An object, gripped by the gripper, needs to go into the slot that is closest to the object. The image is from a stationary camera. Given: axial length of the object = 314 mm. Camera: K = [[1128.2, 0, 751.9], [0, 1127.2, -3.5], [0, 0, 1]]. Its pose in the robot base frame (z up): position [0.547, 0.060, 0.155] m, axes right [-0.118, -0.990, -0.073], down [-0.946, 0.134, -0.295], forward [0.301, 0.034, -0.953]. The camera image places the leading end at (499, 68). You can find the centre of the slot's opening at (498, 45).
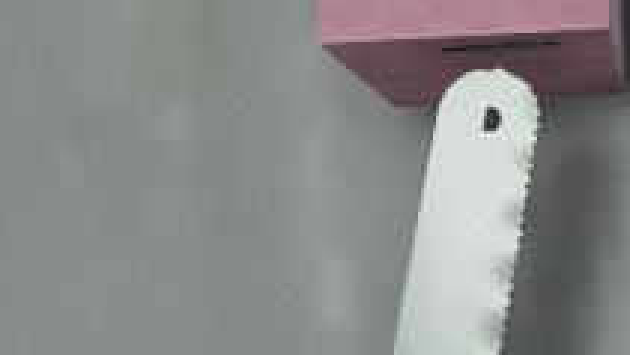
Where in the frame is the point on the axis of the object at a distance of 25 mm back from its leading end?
(459, 290)
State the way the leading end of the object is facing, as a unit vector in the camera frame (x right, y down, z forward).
[0.13, -0.97, 0.20]
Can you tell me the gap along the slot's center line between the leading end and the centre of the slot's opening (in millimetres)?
2.7 mm
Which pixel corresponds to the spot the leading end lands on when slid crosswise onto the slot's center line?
(498, 68)
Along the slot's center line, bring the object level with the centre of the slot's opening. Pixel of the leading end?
(499, 45)
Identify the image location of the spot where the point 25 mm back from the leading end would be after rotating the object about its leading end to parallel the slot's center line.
(500, 291)
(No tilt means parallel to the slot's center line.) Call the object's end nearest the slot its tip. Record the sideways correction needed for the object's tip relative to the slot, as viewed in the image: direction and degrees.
Left, 10°
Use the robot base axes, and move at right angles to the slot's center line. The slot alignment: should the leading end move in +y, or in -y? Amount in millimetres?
+y, 0.1 mm
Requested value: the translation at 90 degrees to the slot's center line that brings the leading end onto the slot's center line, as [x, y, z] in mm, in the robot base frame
[0.0, 0.1, -0.1]
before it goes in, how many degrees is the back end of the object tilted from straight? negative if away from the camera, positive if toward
-8°
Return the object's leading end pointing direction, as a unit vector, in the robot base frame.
[0.96, -0.26, 0.09]
